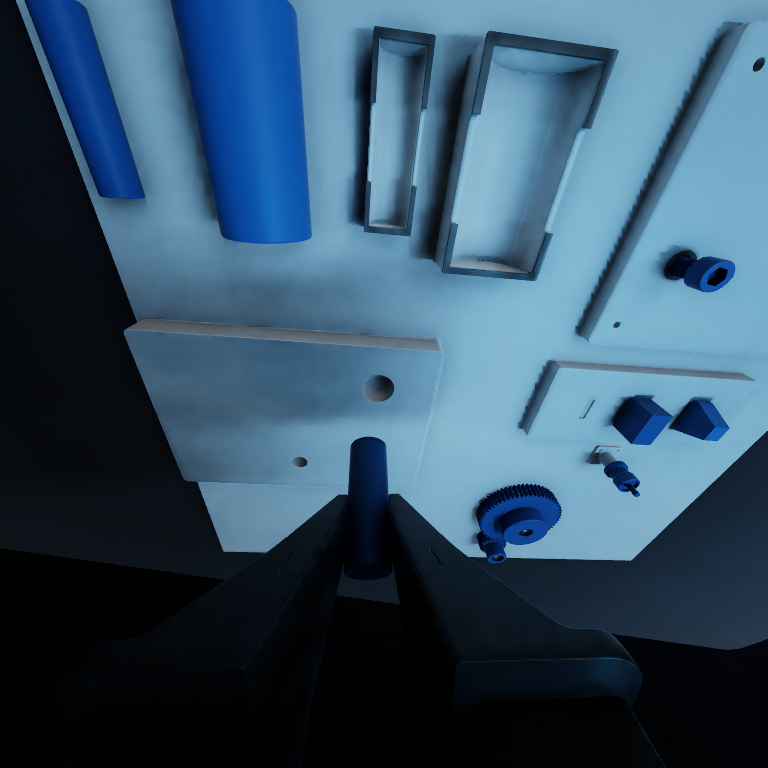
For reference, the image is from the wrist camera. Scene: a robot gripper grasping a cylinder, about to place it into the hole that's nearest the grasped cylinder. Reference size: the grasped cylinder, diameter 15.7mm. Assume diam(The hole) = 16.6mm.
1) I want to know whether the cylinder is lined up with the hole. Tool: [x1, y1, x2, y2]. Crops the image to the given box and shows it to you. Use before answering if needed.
[200, 330, 520, 650]
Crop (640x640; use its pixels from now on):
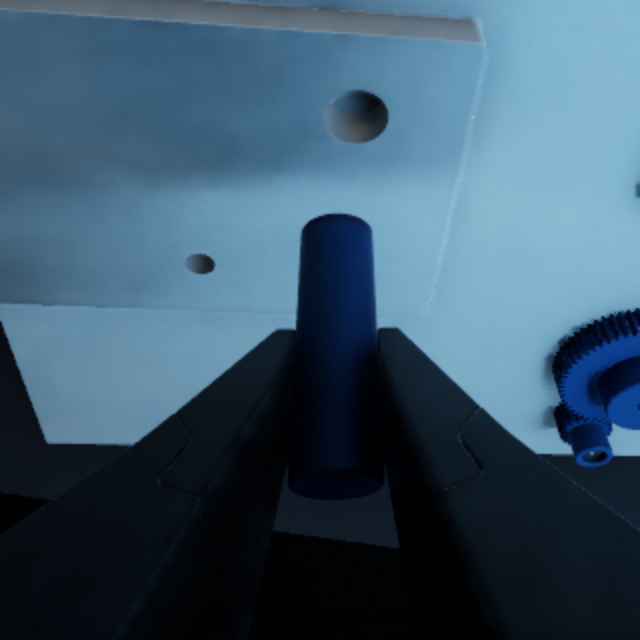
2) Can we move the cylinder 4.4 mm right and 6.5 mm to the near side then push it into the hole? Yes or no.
No. Tilt the cylinder's rear end 10° to the near side, pivoting on its leading end. Then make that move, and push it straight in.
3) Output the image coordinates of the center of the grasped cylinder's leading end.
(336, 233)
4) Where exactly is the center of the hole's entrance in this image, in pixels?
(356, 118)
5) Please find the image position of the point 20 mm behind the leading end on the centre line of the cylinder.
(336, 318)
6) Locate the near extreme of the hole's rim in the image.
(356, 90)
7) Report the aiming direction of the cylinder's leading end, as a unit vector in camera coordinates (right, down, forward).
[-0.04, -0.69, 0.73]
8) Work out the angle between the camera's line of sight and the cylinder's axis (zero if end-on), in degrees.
55
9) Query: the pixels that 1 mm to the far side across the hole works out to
3.1
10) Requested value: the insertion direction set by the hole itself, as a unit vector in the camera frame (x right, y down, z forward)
[-0.03, -0.55, 0.83]
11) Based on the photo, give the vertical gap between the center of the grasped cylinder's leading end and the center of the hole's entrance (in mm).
35.2
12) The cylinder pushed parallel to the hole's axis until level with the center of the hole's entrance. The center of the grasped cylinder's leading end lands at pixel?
(339, 138)
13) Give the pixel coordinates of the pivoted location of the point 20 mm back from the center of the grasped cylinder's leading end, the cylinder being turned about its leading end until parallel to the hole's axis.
(335, 308)
